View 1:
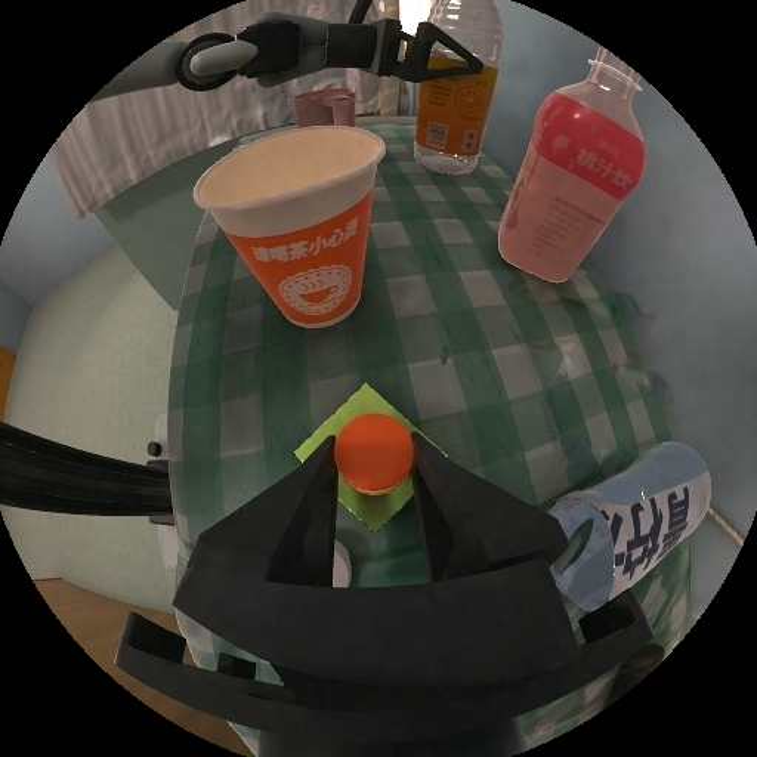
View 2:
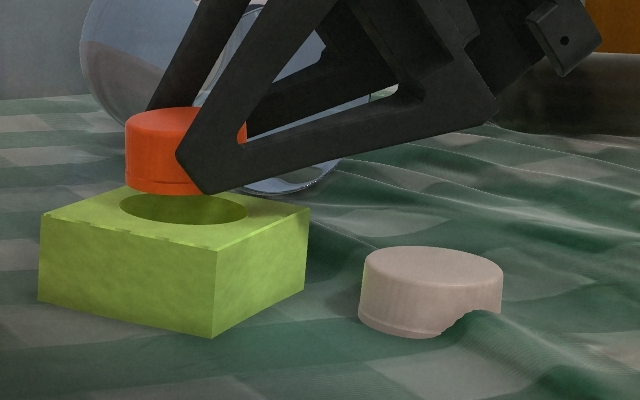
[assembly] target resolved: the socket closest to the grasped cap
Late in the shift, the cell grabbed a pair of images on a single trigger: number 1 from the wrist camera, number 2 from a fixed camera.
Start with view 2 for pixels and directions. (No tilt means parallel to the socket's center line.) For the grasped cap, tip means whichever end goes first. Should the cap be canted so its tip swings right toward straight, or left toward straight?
Left

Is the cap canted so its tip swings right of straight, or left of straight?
Right

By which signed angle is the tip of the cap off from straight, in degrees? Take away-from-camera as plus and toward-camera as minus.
+2°

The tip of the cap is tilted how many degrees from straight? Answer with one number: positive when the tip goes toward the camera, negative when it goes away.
-2°
